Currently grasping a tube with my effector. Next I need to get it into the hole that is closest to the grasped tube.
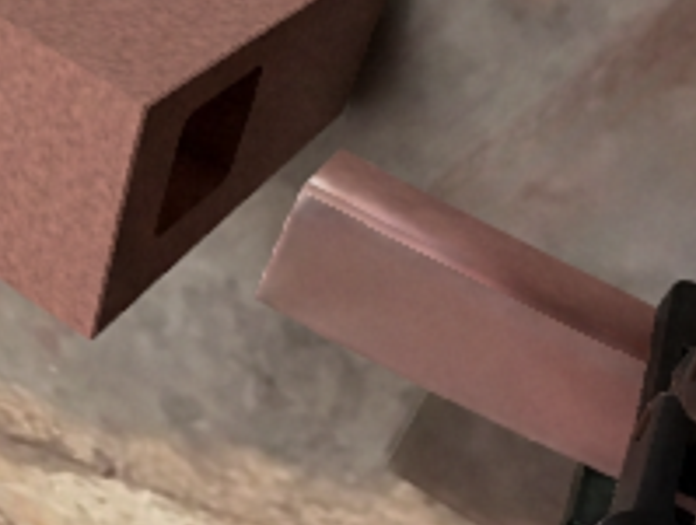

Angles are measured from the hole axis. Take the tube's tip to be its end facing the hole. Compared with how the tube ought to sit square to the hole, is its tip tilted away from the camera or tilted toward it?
Toward it

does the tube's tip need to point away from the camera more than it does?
yes

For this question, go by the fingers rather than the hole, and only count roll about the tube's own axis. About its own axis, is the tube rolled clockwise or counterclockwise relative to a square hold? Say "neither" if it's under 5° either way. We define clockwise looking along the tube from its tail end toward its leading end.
clockwise

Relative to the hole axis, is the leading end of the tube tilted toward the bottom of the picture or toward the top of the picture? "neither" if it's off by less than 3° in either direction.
neither

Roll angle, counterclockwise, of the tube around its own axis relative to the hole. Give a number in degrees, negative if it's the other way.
-10

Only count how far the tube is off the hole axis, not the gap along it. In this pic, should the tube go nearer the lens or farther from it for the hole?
Nearer

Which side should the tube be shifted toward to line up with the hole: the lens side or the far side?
the lens side
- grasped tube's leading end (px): [298, 221]
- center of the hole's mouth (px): [209, 150]
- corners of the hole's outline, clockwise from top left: [185, 116], [266, 60], [229, 177], [151, 243]
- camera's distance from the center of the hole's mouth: 18.6 cm

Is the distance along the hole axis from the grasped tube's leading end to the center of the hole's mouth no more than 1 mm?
no
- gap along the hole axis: 19 mm
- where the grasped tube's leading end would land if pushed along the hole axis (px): [207, 169]
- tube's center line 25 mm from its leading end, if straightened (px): [425, 290]
